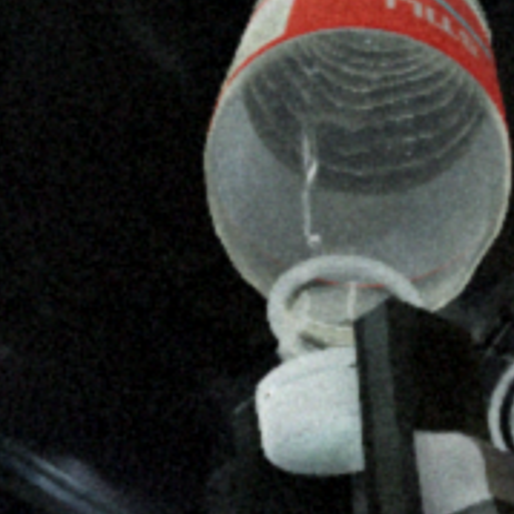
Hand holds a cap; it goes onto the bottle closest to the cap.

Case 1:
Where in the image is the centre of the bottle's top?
(343, 360)
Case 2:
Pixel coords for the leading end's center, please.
(336, 385)
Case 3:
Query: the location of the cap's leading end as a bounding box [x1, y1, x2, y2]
[256, 344, 416, 419]
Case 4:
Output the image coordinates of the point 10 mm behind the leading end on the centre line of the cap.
(344, 439)
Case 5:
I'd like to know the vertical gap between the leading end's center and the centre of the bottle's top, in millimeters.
5.2 mm
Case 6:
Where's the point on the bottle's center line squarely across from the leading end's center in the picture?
(341, 382)
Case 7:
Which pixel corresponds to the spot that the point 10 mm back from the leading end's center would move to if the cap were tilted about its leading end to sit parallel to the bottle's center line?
(331, 432)
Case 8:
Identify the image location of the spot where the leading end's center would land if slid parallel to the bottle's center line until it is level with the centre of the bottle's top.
(339, 362)
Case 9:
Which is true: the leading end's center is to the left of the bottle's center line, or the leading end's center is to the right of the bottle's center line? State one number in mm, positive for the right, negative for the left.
-0.7
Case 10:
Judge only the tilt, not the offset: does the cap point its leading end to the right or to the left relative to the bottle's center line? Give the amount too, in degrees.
left, 13 deg
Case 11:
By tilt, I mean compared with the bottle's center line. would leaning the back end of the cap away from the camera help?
no
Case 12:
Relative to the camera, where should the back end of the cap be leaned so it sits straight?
Toward the camera
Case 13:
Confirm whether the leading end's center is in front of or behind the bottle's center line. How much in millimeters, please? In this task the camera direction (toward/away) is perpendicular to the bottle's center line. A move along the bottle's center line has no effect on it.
behind, 0.9 mm
